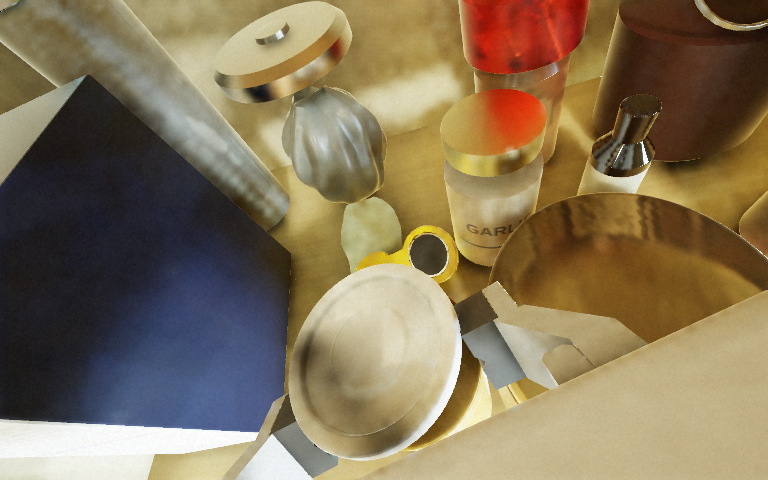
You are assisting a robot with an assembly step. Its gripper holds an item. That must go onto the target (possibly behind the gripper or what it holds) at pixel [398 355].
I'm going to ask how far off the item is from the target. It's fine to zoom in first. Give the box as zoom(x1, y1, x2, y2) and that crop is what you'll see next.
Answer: zoom(160, 150, 490, 480)
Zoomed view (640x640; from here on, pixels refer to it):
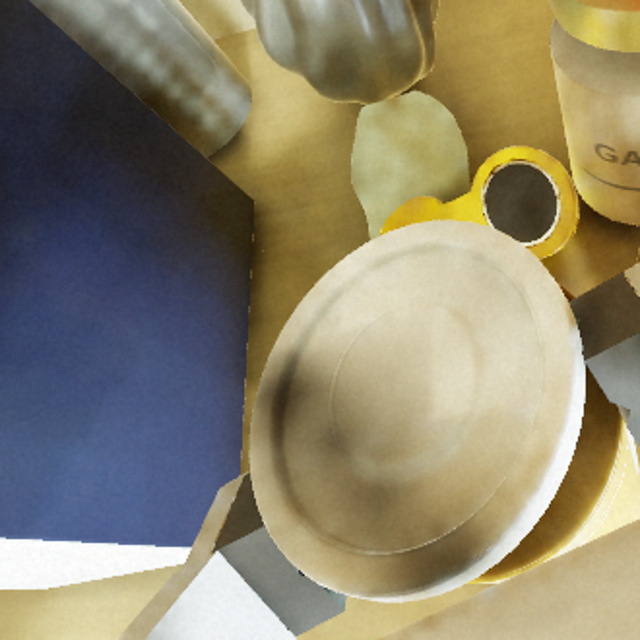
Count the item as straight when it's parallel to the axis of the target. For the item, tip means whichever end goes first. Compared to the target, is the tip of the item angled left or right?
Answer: Right.
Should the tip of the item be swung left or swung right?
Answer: It should be swung left.
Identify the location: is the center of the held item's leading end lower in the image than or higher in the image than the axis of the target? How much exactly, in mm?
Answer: 1.4 mm lower
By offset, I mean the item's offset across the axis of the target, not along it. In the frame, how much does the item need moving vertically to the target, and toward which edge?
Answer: 1.4 mm, toward the top edge
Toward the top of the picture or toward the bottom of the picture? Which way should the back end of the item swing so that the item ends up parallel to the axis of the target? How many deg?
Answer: 7° down
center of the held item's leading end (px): [411, 387]
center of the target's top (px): [461, 398]
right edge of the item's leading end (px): [585, 358]
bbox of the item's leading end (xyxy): [268, 233, 586, 602]
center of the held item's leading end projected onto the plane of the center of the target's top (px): [440, 409]
